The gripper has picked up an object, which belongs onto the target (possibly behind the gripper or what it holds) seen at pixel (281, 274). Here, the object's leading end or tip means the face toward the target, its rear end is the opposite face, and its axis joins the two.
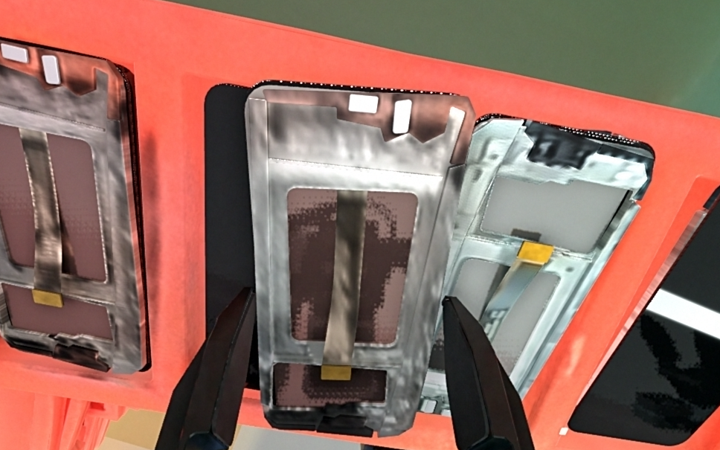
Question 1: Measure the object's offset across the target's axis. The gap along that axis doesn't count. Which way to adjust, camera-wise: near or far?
Far.
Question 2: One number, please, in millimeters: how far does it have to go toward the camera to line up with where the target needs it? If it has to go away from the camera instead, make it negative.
-13.2 mm
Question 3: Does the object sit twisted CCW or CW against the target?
It sits twisted 6° CCW.
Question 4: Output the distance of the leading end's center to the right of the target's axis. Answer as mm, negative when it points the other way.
+31.1
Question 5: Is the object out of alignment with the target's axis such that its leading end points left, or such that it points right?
Left
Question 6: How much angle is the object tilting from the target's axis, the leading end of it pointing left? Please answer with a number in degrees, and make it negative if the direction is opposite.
+5
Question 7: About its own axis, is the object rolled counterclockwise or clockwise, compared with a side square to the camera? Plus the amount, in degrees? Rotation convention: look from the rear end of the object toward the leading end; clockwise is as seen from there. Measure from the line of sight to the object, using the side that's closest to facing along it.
4 degrees clockwise
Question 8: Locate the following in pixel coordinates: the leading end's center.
(348, 298)
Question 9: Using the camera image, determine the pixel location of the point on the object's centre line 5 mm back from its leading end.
(348, 305)
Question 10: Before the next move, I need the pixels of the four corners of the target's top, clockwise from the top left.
(202, 77), (394, 115), (332, 403), (204, 382)
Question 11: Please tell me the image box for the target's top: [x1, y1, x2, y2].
[202, 77, 394, 403]
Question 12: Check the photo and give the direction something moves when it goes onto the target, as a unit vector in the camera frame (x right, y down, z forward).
[0.04, -0.42, 0.90]
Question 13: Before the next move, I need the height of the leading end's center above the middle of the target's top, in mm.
23.5
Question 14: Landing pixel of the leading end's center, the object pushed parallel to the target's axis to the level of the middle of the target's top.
(351, 270)
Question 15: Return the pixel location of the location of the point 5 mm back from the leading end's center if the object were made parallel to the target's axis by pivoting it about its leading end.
(347, 305)
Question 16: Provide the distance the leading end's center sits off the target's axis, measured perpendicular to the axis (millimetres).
33.8
